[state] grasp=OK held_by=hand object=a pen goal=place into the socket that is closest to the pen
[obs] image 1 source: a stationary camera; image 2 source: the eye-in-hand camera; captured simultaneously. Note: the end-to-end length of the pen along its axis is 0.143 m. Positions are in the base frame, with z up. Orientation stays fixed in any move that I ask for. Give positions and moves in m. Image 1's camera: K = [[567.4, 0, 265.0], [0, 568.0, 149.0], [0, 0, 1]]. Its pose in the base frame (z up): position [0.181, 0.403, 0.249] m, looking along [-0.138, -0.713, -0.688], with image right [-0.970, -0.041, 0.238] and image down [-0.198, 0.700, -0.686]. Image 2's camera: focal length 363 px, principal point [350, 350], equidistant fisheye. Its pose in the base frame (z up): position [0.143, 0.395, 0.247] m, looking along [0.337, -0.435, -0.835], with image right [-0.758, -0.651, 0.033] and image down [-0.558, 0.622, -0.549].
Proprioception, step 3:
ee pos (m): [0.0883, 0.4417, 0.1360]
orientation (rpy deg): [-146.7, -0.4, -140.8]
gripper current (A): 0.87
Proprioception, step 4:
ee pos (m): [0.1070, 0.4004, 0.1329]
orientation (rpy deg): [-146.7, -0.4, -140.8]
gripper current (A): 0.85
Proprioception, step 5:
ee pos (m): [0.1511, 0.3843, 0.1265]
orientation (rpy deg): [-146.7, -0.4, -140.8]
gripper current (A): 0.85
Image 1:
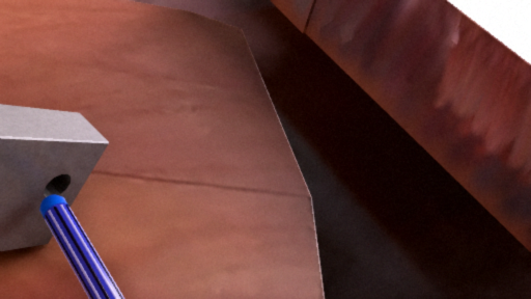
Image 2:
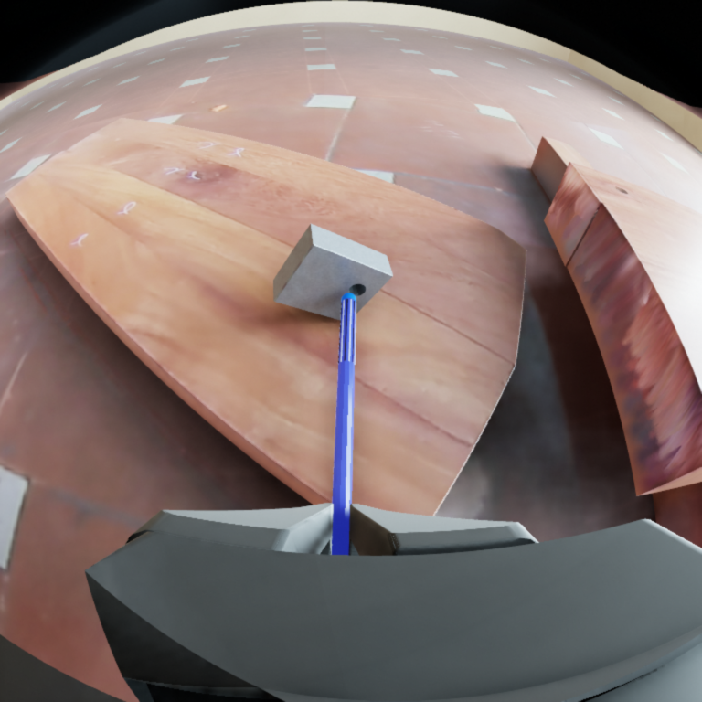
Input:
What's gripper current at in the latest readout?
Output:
0.85 A

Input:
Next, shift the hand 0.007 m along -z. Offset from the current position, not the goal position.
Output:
[0.0000, 0.0000, -0.0070]
